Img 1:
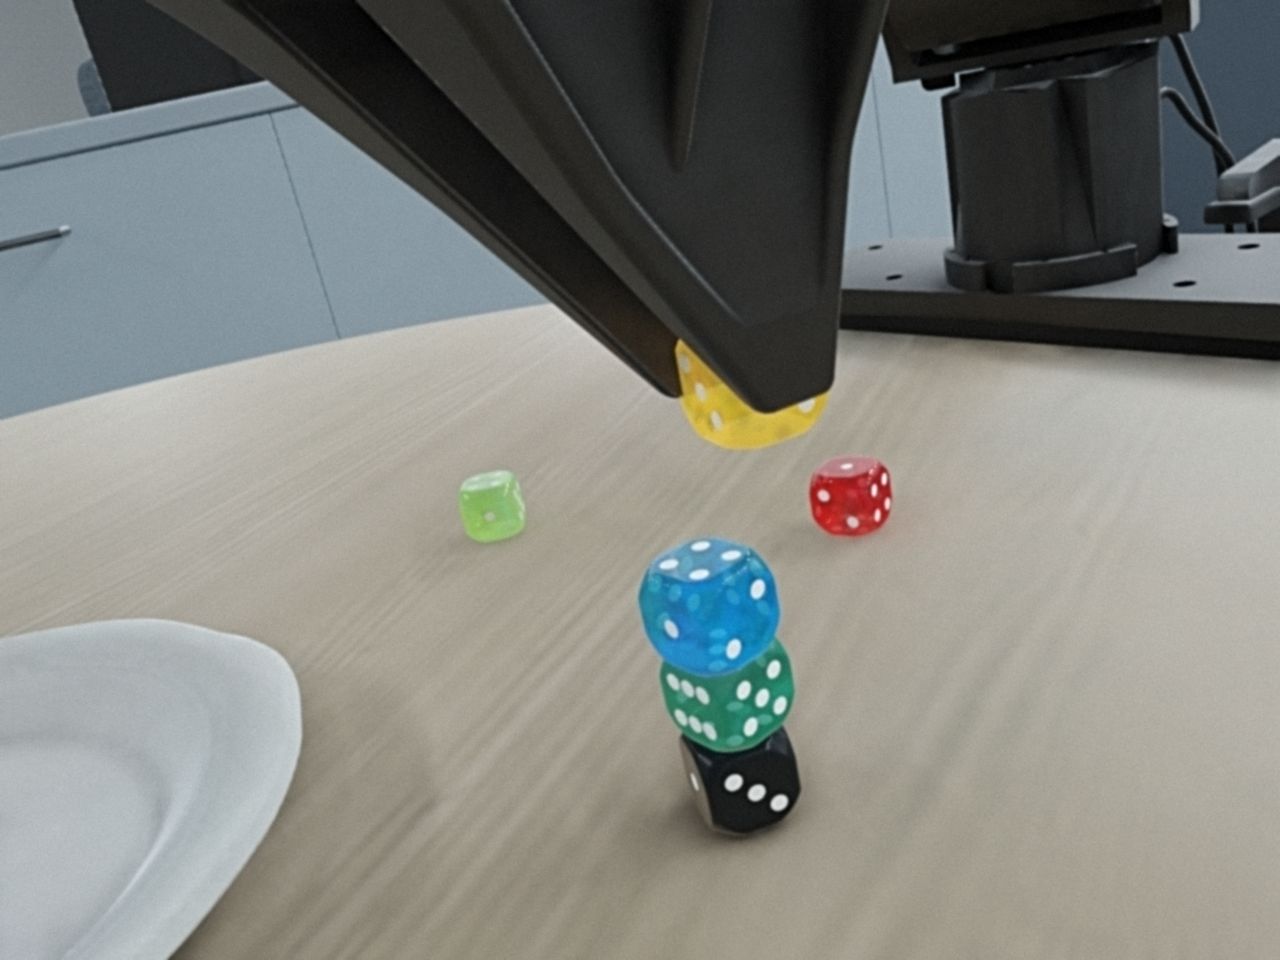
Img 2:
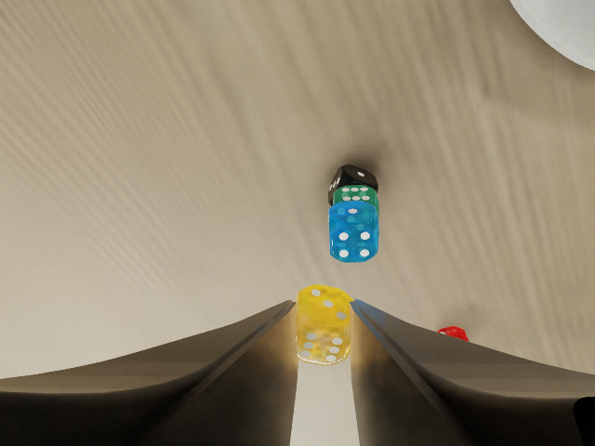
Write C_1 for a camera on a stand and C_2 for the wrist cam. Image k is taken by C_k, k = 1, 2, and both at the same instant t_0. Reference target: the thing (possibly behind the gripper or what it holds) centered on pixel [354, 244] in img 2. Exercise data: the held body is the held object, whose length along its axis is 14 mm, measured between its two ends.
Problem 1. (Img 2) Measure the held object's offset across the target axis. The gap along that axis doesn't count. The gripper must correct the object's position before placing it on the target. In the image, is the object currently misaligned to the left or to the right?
To the left
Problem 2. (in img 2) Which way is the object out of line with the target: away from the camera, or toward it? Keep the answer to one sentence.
It is out of line away from the camera.
